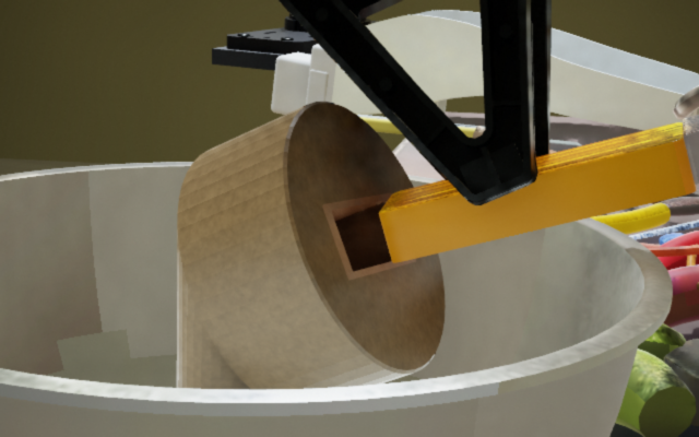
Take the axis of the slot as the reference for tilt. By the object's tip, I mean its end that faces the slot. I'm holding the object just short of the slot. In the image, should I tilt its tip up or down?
Down
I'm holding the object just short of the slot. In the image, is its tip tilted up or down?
Up
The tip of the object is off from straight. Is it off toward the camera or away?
toward
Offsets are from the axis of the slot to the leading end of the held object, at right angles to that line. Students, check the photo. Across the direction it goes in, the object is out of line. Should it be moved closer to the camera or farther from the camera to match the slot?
Closer
